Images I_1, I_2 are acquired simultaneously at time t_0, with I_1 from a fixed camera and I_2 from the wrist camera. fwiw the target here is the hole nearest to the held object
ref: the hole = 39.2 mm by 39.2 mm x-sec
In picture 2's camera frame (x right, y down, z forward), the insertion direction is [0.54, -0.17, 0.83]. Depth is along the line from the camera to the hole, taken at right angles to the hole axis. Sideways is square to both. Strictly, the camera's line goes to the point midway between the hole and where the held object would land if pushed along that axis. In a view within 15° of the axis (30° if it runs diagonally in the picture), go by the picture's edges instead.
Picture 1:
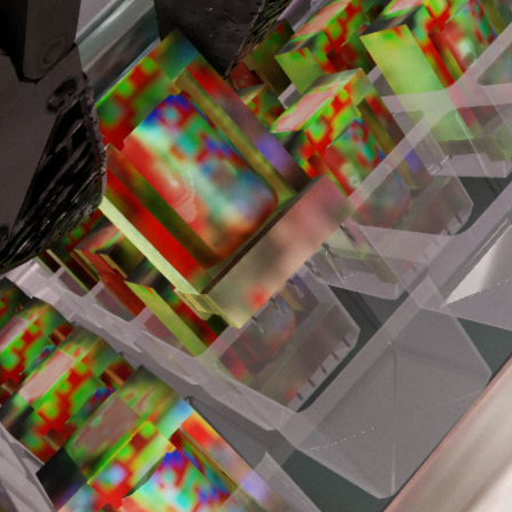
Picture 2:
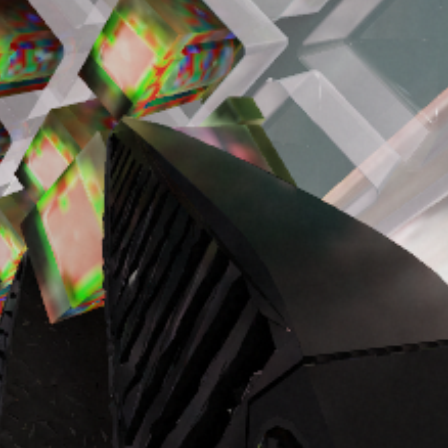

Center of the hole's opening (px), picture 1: [312, 321]
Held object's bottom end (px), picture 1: [287, 286]
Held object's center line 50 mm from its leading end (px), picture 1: [118, 105]
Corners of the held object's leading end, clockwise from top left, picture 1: [304, 245], [358, 239], [265, 335], [226, 325]
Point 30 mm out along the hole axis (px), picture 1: [230, 220]
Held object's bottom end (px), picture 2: [256, 193]
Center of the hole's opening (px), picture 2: [273, 180]
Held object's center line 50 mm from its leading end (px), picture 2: [83, 229]
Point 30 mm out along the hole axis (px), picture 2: [214, 224]
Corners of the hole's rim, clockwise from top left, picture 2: [270, 73], [385, 198], [276, 280], [185, 167]
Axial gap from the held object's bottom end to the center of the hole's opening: 10.6 mm
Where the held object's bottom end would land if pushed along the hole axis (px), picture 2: [275, 180]
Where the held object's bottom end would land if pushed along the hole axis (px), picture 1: [314, 320]
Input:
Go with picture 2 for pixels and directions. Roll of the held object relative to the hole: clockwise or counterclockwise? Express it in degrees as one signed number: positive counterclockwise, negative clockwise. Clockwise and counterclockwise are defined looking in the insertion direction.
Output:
-3.7
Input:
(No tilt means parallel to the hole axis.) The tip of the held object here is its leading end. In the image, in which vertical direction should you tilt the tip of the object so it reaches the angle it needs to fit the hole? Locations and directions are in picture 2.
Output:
Up
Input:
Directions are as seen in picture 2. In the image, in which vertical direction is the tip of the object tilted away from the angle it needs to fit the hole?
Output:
Down
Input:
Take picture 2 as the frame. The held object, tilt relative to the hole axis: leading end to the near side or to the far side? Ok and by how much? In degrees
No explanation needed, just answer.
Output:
Near side, 0.9 deg
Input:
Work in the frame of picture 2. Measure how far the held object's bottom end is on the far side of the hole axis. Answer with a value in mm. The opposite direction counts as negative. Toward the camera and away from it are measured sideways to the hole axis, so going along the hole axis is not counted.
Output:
-0.5
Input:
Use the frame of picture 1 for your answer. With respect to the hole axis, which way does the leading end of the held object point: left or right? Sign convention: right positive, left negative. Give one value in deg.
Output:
3.8
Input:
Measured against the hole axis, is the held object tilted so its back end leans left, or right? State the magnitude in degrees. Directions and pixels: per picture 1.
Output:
Left, 3.8 deg
